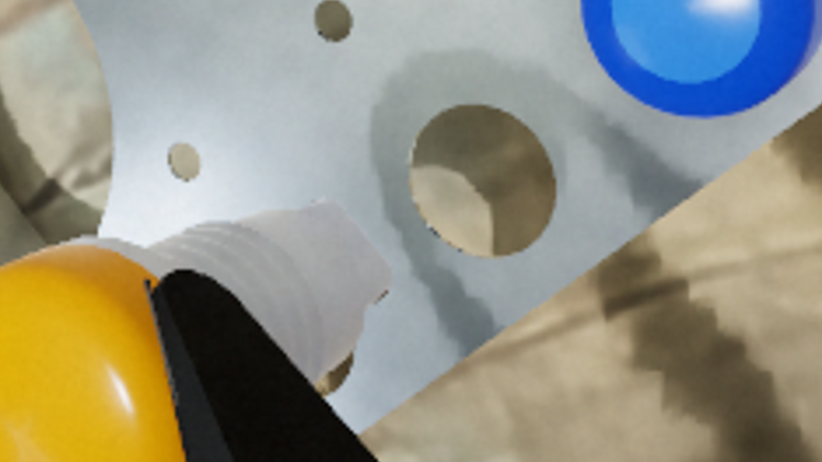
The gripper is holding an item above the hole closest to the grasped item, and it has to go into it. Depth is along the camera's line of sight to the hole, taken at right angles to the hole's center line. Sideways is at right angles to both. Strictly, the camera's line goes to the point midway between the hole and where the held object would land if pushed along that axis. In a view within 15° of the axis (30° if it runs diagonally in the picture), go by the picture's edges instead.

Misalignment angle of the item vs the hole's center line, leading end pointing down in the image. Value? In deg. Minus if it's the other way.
1
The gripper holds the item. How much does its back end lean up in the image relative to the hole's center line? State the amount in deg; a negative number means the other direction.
1
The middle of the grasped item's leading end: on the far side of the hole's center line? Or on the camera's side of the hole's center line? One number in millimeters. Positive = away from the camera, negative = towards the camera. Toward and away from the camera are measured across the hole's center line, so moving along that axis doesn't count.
-5.0
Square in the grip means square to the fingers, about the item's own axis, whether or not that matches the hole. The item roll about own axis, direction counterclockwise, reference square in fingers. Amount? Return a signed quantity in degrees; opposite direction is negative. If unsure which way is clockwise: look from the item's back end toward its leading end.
-1
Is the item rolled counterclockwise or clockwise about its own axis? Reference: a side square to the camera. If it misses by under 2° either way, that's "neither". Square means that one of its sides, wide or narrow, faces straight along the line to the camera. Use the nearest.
counterclockwise
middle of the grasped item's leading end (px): (331, 268)
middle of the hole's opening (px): (480, 181)
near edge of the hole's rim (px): (542, 143)
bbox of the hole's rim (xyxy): [408, 104, 556, 258]
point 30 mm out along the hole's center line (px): (380, 241)
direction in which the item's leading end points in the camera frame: [0.58, -0.14, 0.80]
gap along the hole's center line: 49.5 mm
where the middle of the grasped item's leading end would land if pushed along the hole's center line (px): (507, 162)
